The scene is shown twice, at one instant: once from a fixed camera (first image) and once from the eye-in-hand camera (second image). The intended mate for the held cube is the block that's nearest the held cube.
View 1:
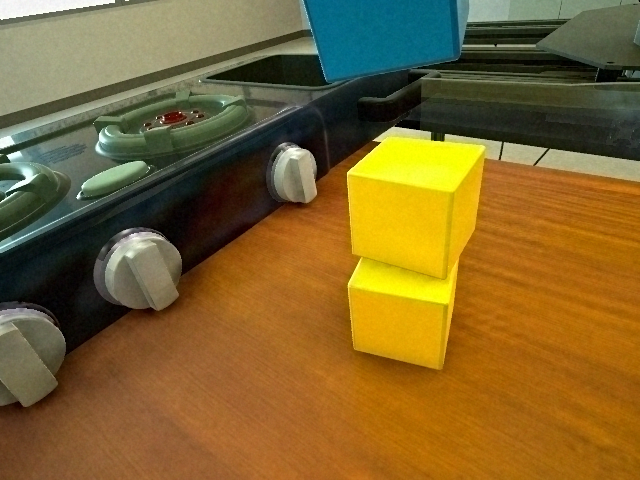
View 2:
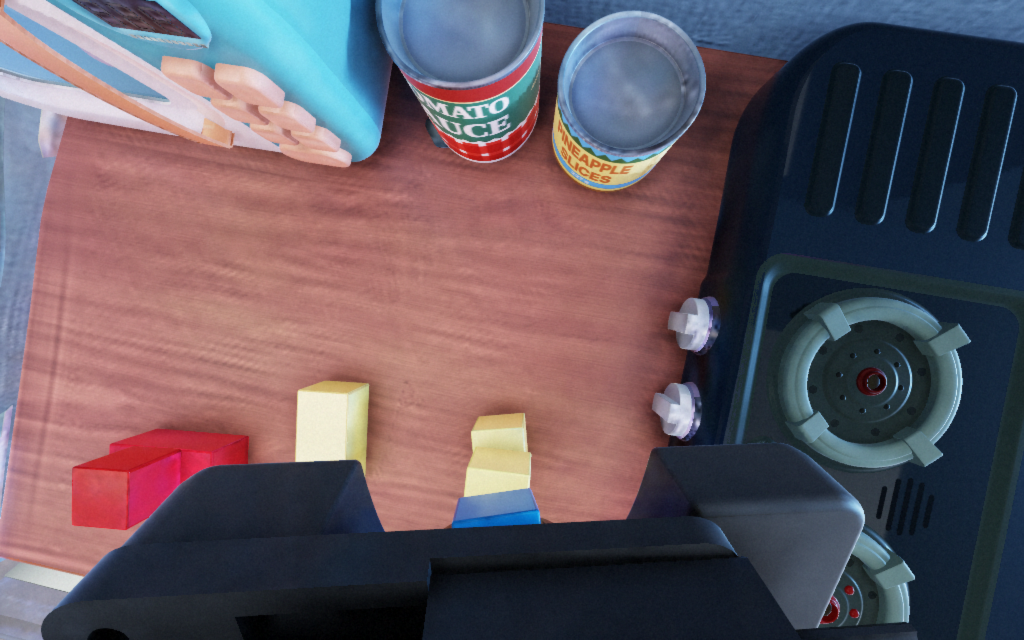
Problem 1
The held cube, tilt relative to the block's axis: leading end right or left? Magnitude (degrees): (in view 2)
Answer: left, 4°
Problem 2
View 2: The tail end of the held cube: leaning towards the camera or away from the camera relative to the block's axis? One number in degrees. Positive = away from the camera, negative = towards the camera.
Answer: -12
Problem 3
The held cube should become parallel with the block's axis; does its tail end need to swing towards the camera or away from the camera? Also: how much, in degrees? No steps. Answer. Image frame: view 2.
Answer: away, 12°
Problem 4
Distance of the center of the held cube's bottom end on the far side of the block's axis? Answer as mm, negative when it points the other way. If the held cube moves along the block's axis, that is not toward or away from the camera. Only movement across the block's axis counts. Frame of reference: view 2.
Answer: -4
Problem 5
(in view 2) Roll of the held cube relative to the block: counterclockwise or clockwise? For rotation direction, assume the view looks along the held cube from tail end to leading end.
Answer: counterclockwise
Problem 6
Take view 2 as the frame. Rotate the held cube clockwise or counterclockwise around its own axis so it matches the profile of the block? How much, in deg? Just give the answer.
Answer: clockwise, 12°
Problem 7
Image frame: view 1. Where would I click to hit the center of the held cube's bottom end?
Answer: (399, 47)
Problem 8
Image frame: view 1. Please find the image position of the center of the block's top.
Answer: (416, 158)
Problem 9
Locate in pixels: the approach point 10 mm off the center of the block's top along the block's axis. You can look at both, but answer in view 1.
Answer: (417, 123)
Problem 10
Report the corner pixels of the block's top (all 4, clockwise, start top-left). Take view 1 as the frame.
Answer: (343, 173), (387, 135), (487, 144), (456, 190)
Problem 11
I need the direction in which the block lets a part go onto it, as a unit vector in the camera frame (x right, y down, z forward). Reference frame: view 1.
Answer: [0.12, 0.81, 0.57]
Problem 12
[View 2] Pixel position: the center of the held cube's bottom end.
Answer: (498, 530)
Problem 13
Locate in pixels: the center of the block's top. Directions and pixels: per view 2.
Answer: (495, 501)
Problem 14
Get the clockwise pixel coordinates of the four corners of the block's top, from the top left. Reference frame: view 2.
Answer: (465, 467), (531, 474), (525, 535), (460, 528)
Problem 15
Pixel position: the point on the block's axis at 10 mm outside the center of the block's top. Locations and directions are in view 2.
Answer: (493, 512)
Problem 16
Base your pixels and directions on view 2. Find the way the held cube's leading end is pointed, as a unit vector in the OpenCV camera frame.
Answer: [-0.06, 0.17, 0.98]
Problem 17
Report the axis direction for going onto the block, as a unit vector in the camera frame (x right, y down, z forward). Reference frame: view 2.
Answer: [0.05, -0.03, 1.00]
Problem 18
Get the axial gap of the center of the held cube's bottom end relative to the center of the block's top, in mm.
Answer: 29 mm
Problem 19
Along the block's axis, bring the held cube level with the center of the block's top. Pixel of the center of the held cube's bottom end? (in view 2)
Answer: (503, 495)
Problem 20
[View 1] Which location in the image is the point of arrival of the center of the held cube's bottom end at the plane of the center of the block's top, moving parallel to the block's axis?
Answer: (399, 161)
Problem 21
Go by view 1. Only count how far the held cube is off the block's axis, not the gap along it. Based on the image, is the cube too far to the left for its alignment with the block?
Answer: Yes
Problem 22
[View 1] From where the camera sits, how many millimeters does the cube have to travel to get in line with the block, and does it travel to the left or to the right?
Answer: 5 mm, to the right
